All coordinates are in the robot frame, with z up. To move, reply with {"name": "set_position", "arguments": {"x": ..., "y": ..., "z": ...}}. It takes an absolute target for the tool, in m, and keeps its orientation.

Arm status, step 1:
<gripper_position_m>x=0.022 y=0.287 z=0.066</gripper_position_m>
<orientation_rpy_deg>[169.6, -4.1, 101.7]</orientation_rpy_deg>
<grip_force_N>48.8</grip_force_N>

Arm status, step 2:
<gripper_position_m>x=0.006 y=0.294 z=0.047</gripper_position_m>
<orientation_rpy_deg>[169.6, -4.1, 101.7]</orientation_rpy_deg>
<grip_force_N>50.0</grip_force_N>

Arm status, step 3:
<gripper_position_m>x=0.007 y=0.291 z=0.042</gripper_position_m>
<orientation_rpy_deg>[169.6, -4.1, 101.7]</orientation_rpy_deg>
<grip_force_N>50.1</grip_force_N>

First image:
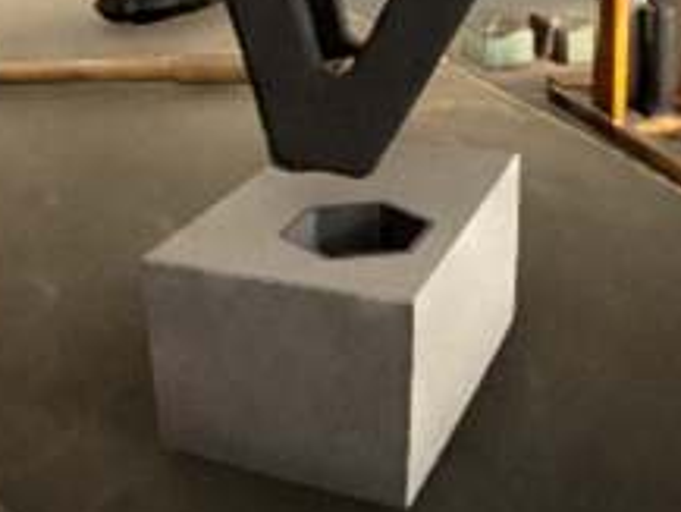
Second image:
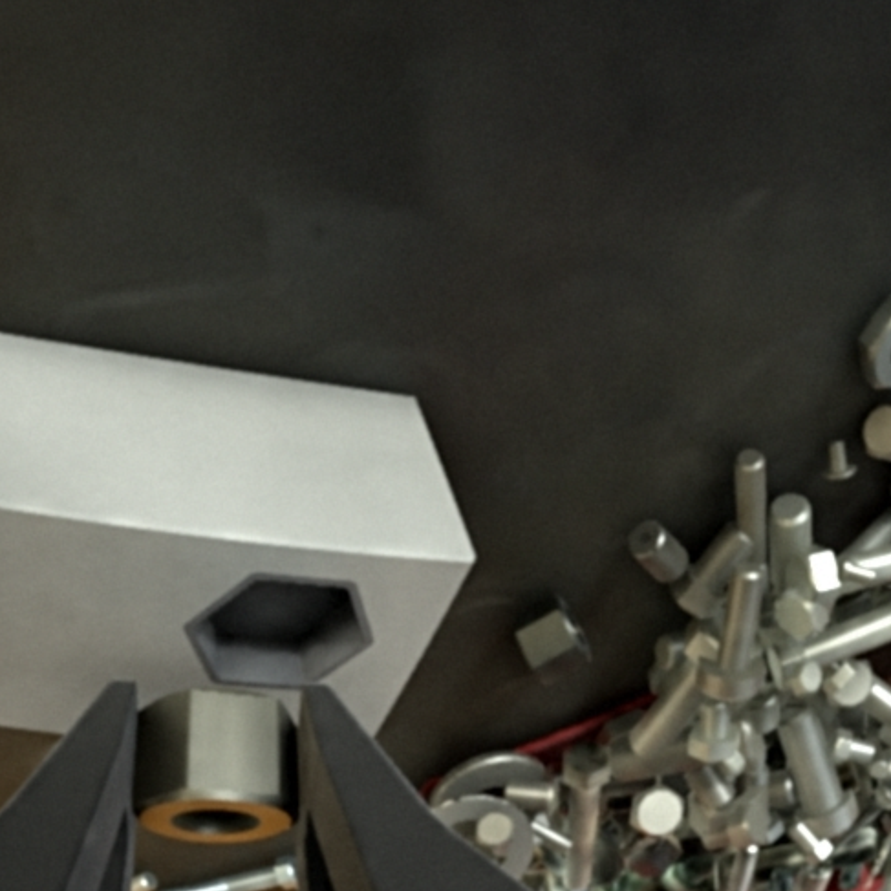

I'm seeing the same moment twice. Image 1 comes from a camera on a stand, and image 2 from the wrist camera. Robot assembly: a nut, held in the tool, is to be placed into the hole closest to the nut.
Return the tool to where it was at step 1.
{"name": "set_position", "arguments": {"x": 0.022, "y": 0.287, "z": 0.066}}
